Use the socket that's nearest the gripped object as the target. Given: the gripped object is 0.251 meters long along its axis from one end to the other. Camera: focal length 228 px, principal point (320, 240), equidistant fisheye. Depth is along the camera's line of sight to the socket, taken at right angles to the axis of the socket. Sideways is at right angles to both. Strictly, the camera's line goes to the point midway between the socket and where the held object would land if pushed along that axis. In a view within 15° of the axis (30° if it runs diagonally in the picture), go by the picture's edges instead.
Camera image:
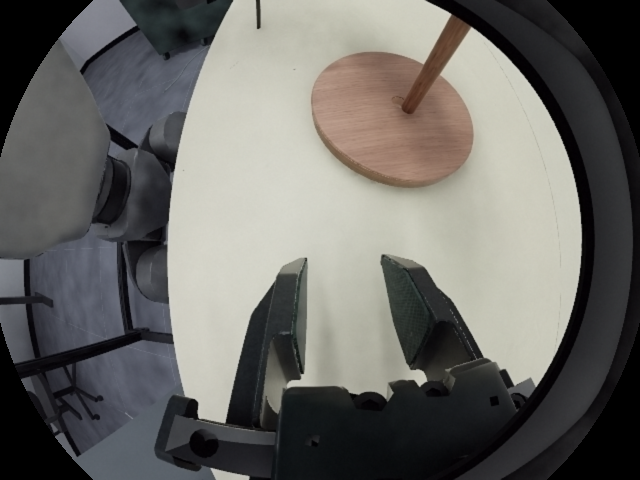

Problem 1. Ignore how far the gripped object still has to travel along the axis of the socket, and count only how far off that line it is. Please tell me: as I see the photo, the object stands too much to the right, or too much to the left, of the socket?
Too much to the right
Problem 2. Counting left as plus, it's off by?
-8.6 mm
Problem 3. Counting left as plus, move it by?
8.6 mm
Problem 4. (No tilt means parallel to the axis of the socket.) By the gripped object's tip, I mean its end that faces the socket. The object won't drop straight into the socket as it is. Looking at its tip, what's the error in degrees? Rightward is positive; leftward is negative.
-3°
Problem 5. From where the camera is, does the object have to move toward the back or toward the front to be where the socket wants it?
back
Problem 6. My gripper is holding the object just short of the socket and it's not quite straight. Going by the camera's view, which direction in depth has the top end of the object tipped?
Toward the camera
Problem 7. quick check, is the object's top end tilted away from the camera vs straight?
no
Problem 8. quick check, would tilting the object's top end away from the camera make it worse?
no
